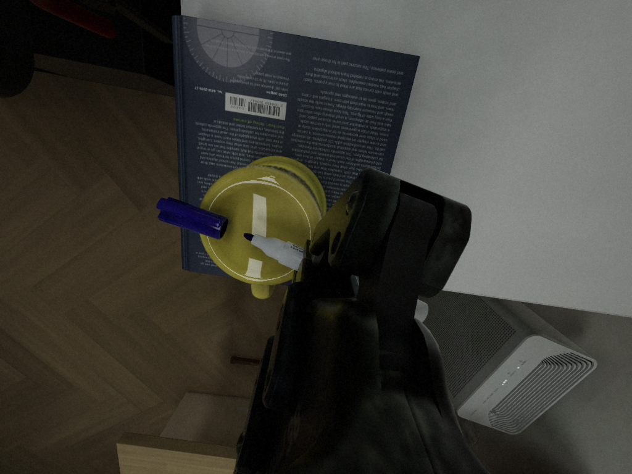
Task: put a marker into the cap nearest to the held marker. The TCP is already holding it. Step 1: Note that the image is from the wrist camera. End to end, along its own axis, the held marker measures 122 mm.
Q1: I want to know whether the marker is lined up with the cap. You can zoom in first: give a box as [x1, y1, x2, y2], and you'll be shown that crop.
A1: [190, 200, 290, 300]
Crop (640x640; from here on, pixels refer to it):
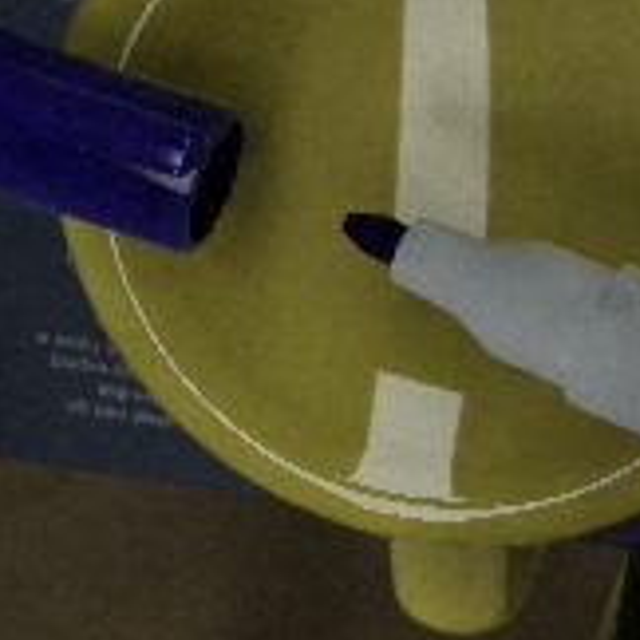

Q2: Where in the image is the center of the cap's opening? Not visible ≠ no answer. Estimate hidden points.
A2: (215, 182)

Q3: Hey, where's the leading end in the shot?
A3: (342, 220)

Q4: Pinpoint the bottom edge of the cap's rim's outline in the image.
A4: (193, 244)

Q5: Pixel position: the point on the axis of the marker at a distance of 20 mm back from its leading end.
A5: (521, 299)

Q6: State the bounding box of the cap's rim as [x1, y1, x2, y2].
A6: [188, 120, 242, 244]

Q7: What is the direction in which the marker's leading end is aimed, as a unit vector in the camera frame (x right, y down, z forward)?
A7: [-0.92, -0.39, 0.08]

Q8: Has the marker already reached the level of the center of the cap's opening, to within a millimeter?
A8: no

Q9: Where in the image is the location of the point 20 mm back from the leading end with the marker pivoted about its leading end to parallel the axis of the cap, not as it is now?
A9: (532, 283)

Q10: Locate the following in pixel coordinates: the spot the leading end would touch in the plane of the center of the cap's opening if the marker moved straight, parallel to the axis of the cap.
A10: (213, 177)

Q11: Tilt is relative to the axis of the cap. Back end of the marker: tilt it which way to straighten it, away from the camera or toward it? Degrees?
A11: Away from the camera, 11°

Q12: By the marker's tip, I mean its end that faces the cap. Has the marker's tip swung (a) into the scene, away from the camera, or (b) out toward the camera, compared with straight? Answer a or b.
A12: a

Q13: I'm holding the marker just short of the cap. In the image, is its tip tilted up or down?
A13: Up
